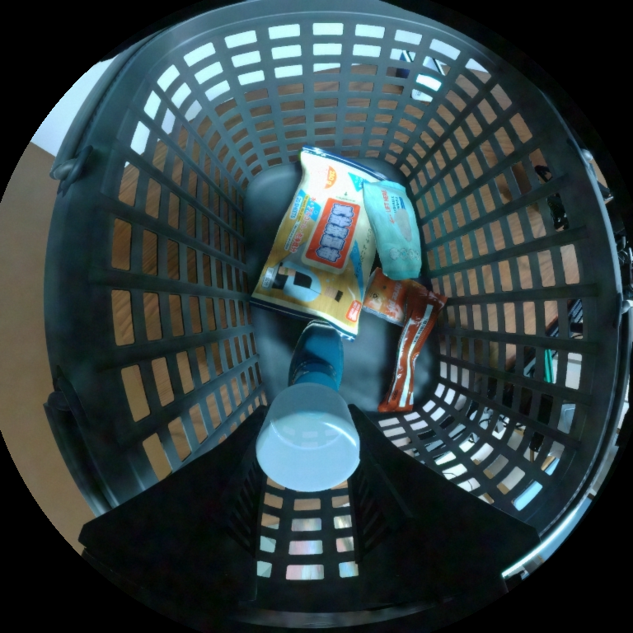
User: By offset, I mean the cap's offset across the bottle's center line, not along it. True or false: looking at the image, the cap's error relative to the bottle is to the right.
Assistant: False
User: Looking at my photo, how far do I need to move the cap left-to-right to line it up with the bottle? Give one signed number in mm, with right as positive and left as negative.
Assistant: +2.4 mm
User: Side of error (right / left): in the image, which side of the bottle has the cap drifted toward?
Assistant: Left
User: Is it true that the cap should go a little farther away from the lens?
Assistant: Yes
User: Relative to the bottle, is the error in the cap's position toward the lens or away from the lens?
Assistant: Toward the lens
